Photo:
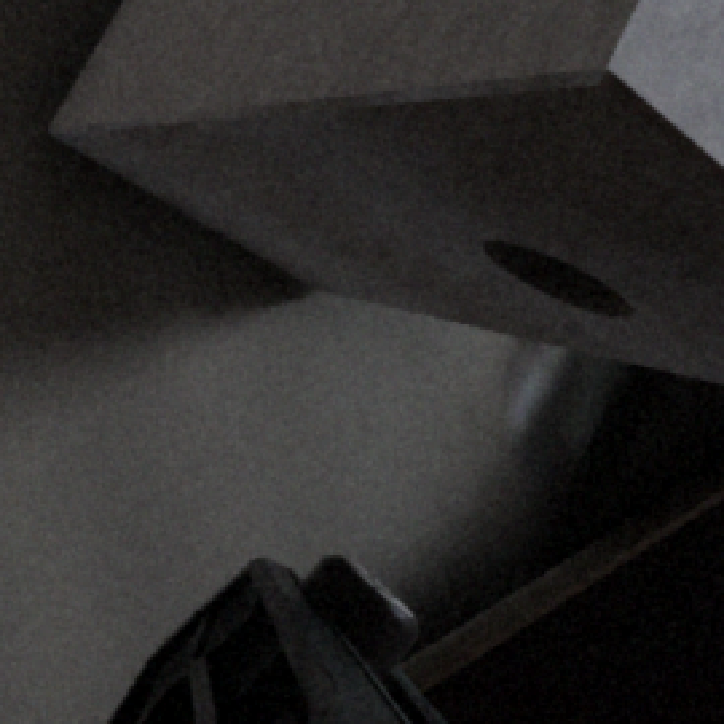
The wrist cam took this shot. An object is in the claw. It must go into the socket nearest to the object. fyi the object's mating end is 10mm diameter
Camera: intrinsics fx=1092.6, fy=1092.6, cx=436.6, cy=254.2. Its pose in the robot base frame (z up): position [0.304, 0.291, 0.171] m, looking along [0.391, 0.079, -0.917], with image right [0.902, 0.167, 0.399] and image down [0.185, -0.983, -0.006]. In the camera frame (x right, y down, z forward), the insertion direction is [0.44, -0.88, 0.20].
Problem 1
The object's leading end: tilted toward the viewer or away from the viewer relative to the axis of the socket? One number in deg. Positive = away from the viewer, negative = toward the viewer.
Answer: 1
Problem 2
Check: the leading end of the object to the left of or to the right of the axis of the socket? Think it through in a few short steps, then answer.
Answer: Leading end at (378, 586), socket at (556, 280)
Gap along the axis ≈ 29.3 mm
Pushed straight in, it lands at (533, 263)
Its miss has a component of 28.6 px to the left
Scale that way ≈ 11.71 px/mm
Offset = 28.6 / 11.71 = 2.4 mm
=> Left
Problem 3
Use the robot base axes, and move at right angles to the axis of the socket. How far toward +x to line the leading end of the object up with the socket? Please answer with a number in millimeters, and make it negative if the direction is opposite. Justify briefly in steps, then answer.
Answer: Move to the right ≈ 2.4 mm, along [0.85, -0.28, 0.44]
Move away from the viewer ≈ 2.0 mm, along [0.42, -0.14, -0.90]
x: 2.4 × 0.85 + 2.0 × 0.42 = 2.9 mm
=> 2.9
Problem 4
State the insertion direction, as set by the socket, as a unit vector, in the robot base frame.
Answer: [0.31, 0.95, 0.00]
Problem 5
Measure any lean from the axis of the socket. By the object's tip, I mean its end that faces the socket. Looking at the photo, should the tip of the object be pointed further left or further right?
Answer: It should be pointed further left.
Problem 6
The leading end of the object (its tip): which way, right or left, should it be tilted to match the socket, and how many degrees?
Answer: Left, 14°
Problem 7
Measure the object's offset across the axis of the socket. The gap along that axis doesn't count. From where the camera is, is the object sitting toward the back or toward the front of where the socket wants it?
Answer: front
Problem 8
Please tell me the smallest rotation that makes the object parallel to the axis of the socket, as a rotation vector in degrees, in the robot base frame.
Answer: [-5, 2, 13]
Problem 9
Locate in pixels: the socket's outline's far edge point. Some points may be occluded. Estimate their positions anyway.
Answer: (548, 295)
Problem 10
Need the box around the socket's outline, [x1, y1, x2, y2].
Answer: [483, 240, 632, 317]
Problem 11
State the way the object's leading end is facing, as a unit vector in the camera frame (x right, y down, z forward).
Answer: [0.64, -0.74, 0.18]
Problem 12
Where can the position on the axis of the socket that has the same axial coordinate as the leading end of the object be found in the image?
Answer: (407, 598)
